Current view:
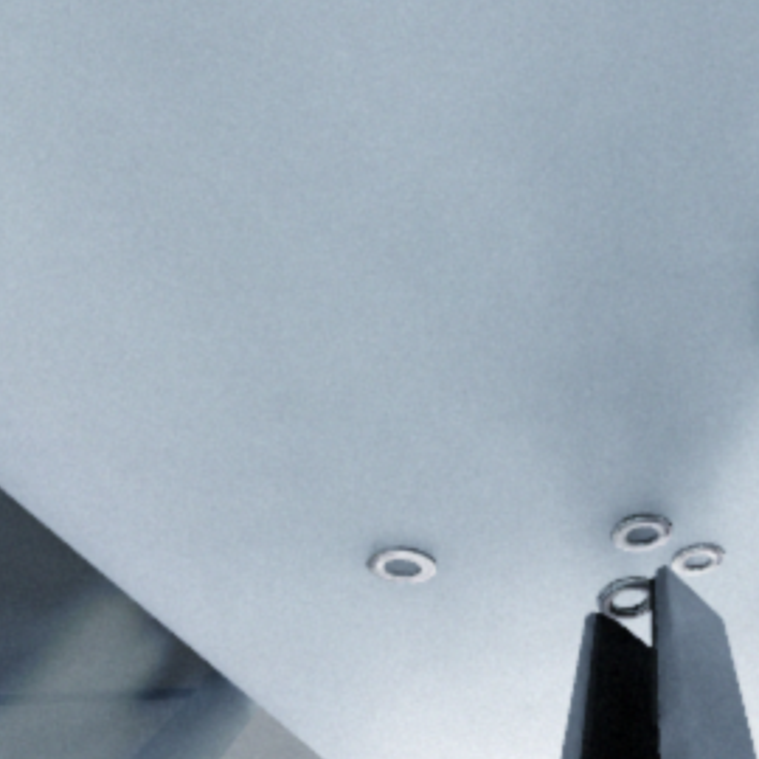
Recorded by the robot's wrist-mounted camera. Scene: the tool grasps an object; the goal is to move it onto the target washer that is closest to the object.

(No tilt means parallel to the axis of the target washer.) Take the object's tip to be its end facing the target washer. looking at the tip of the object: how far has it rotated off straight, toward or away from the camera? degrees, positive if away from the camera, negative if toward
+10°
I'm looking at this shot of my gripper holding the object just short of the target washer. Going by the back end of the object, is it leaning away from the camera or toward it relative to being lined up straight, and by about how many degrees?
Toward the camera, 10°
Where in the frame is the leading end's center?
[628, 596]
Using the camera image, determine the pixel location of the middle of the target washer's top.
[642, 535]
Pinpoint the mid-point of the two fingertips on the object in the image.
[654, 619]
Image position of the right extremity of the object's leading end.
[660, 590]
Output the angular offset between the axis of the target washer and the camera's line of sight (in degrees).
58°
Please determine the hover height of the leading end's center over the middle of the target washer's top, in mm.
18 mm
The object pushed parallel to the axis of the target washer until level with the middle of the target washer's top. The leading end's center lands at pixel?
[622, 545]
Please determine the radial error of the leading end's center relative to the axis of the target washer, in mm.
8 mm
